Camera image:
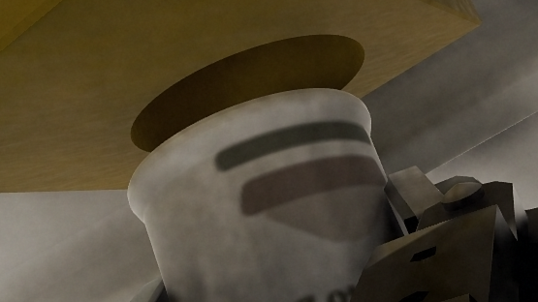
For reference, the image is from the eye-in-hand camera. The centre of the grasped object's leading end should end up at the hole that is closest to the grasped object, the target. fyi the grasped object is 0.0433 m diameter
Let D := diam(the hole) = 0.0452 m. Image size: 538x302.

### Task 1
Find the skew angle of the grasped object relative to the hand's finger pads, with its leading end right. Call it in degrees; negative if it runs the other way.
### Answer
0

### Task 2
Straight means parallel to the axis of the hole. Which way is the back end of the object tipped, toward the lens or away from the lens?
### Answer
Toward the lens

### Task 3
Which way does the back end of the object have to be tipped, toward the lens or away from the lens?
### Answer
Away from the lens

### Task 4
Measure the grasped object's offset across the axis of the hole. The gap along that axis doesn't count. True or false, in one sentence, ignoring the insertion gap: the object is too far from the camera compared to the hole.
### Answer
False, it is not too far from the camera.

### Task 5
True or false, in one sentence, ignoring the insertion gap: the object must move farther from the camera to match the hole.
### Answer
True, it must move farther from the camera.

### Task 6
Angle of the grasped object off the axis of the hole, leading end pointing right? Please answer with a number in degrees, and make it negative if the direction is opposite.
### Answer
0

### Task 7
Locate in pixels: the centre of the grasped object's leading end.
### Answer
(250, 153)

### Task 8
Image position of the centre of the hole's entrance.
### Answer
(251, 99)

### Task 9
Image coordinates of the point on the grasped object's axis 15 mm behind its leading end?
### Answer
(279, 234)

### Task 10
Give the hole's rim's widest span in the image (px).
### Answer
249 px

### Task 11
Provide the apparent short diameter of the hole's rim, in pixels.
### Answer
85 px

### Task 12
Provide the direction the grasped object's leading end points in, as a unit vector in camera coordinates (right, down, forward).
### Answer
[-0.36, -0.81, 0.47]

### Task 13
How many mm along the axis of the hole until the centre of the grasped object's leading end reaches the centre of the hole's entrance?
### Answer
10.9 mm

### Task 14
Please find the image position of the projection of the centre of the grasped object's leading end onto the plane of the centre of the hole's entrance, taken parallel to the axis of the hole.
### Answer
(229, 98)
